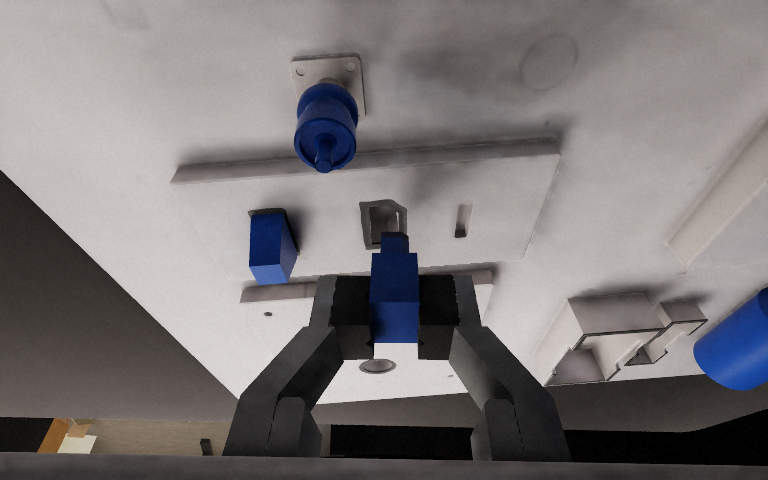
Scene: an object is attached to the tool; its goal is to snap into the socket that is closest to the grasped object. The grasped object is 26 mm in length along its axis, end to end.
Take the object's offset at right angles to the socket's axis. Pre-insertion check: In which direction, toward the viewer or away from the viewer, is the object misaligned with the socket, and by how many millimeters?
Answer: Toward the viewer, 2.8 mm
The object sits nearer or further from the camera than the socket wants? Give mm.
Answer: Nearer, 2.8 mm.
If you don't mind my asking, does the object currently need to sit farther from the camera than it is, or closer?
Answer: farther
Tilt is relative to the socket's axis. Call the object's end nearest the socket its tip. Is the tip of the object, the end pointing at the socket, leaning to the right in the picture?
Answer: Yes
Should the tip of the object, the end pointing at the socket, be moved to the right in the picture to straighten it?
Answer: No
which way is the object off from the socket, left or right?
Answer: right
